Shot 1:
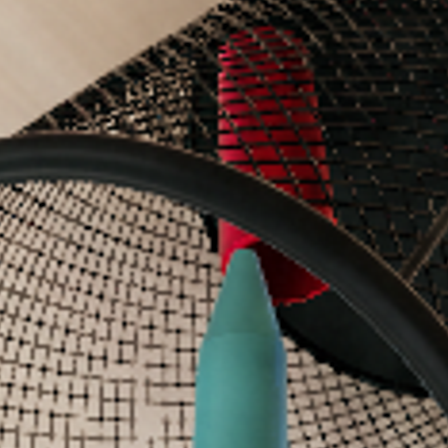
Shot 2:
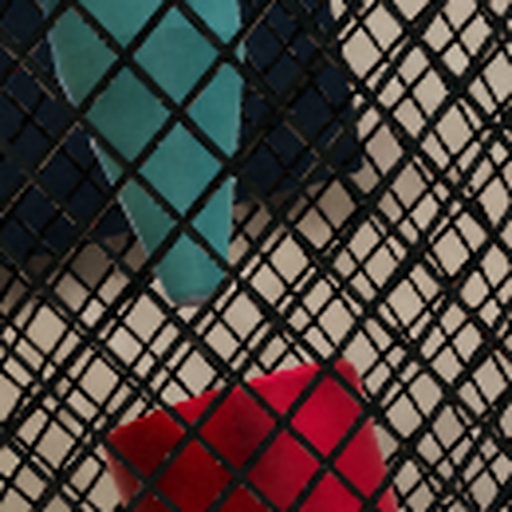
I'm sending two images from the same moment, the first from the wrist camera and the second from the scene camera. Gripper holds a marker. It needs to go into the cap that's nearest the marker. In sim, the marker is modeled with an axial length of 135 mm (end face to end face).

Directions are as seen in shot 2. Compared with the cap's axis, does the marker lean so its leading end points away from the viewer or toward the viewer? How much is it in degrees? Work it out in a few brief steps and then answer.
Leading end at [199, 303]
10 mm back along its center line: [167, 141]
If it were straight, that would be at [146, 142]
The difference has a component of 3.2 px away from the viewer
At about 3.59 px/mm, that's 3.2 / 3.59 = 0.9 mm
Its tail end leans asin(0.9 / 10) = 5° that way, so its leading end points toward the viewer
Answer: 5° toward
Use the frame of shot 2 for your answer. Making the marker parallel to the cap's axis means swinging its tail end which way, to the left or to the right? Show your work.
Leading end at [199, 303]
10 mm back along its center line: [167, 141]
If it were straight, that would be at [146, 142]
The difference has a component of 20.7 px to the right
At about 17.36 px/mm, that's 20.7 / 17.36 = 1.2 mm
Its tail end leans asin(1.2 / 10) = 7° that way, so its leading end points to the left
Answer: Left
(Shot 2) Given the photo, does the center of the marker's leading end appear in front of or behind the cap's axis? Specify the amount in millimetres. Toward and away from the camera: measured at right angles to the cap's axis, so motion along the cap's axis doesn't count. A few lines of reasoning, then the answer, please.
Shot 2: leading end at [199, 303], cap at [227, 398]
Shot 1: leading end at [244, 253], cap at [281, 269]
Let g be the gap along the axis, d the offset away from shot 2's camera, and s the offset to the right in shot 2
s ≈ 0.2 mm
In shot 2 it looks 5.8 mm out along the axis: 1.0 g - 0.09 d = 5.8
In shot 1 it looks -2.5 mm out along the axis: 0.78 g + 0.58 d + 0.25 s = -2.5
Solving: g = 4.8 mm, d = -10.9 mm
Answer: 10.9 mm in front
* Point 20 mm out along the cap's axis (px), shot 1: [291, 389]
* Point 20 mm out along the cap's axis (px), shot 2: [129, 100]
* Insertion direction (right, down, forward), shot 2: [0.32, 0.95, -0.05]
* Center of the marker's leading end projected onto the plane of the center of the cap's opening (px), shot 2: [224, 380]
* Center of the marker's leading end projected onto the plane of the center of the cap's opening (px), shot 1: [242, 225]
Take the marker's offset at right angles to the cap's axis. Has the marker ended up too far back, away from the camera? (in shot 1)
No
